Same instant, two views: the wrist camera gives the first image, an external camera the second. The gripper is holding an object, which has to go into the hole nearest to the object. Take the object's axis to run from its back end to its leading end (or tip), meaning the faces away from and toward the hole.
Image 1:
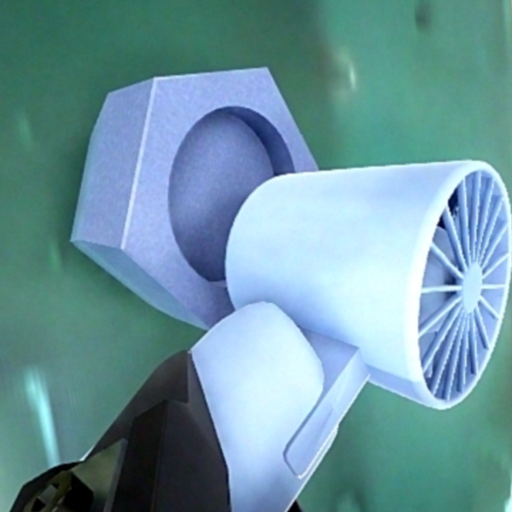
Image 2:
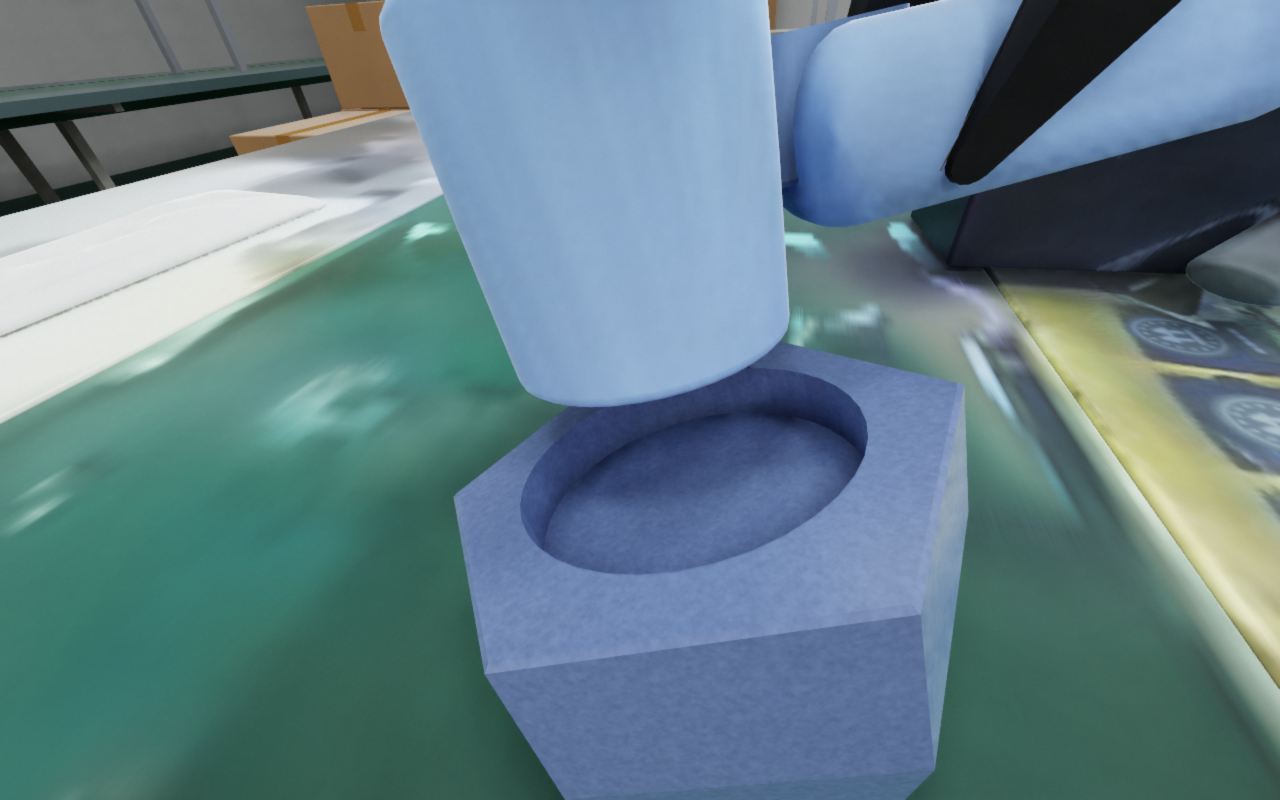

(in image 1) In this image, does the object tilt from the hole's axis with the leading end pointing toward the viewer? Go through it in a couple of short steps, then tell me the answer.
Leading end at [287, 256]
50 mm back along its center line: [447, 283]
If it were straight, that would be at [453, 283]
The difference has a component of 5.5 px toward the viewer
At about 1.37 px/mm, that's 5.5 / 1.37 = 4.0 mm
Its back end leans asin(4.0 / 50) = 5° that way, so its leading end points away from the viewer
Answer: No
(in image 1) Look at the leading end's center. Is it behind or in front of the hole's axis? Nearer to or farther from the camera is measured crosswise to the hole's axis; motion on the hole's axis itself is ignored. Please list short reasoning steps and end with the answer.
Image 1: leading end at [287, 256], hole at [243, 199]
Image 2: leading end at [651, 342], hole at [681, 443]
Let g be the gap along the axis, d the offset away from image 1's camera, and s the offset downward in image 1
s ≈ 16.7 mm
In image 1 it looks 14.8 mm out along the axis: 0.7 g + 0.71 d - 0.07 s = 14.8
In image 2 it looks 0.1 mm across the axis (right is positive): -0.85 d + 0.52 s = 0.1
Solving: g = 12.6 mm, d = 10.1 mm
Answer: Behind
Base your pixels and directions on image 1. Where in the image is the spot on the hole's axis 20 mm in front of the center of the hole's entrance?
[292, 201]
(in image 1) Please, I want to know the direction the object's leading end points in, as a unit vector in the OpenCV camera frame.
[-0.67, -0.12, 0.73]
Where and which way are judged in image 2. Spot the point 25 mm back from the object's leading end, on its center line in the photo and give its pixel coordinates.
[619, 208]
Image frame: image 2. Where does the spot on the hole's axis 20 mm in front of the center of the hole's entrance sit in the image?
[647, 333]
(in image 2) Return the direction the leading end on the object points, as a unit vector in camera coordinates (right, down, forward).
[0.22, 0.87, 0.44]
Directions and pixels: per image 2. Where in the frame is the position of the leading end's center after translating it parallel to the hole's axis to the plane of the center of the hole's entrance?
[668, 398]
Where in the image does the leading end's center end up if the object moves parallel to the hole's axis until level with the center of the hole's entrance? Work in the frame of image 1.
[259, 252]
